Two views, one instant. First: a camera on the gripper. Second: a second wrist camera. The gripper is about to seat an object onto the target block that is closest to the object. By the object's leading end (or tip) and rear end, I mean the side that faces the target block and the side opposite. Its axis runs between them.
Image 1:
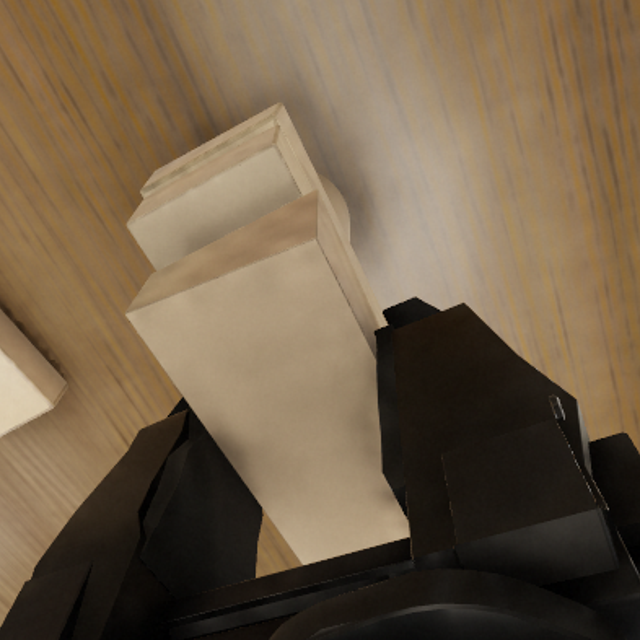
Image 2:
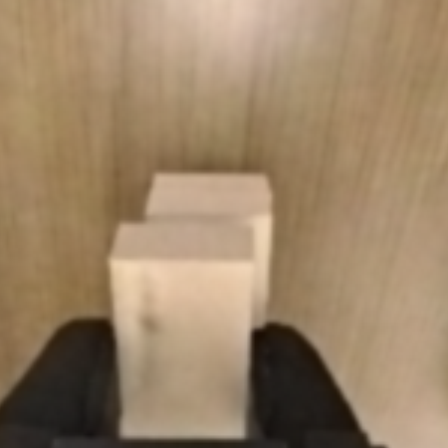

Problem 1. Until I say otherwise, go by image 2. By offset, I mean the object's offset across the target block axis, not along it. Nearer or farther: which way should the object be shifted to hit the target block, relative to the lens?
Farther
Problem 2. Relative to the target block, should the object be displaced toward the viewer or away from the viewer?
Away from the viewer
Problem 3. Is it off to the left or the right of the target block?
left
